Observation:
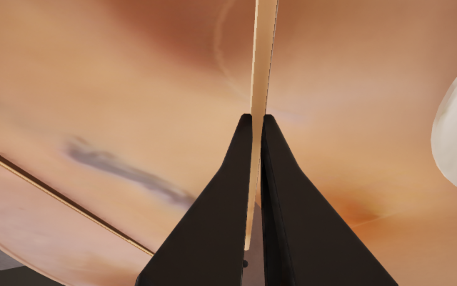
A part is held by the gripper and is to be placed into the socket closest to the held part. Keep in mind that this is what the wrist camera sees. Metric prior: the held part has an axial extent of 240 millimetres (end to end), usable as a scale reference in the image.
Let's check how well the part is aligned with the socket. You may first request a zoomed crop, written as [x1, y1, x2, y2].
[200, 186, 300, 286]
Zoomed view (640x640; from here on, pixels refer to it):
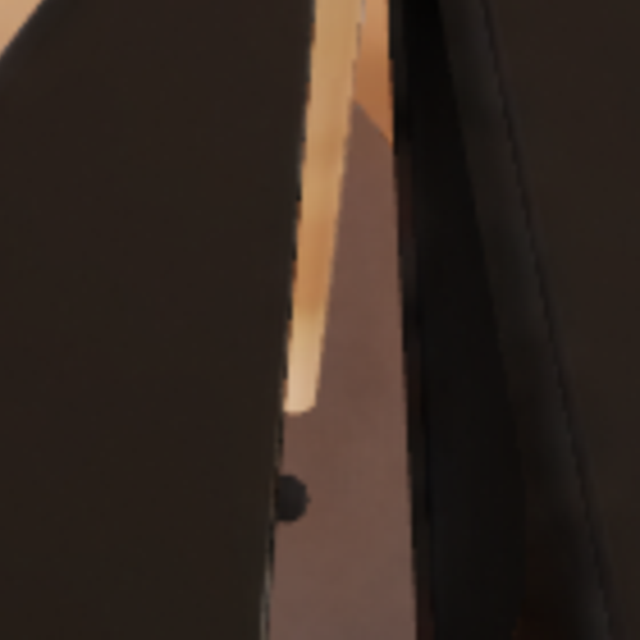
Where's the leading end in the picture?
(296, 392)
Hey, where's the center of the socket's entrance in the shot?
(283, 498)
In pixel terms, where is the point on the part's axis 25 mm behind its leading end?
(305, 286)
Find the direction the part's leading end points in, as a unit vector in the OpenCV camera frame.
[0.01, 0.56, 0.83]
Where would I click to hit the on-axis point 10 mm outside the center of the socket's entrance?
(287, 459)
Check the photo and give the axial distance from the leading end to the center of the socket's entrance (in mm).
25
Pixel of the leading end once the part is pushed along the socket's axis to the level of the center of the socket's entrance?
(284, 494)
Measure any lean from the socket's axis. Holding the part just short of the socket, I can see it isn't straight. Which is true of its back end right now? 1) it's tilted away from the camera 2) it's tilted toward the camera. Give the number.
2
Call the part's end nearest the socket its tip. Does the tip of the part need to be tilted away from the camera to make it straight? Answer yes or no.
no
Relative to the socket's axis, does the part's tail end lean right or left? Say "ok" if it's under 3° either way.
ok
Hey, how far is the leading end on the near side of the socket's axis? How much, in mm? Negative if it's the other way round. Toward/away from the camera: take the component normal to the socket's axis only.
0
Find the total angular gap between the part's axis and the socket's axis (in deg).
3
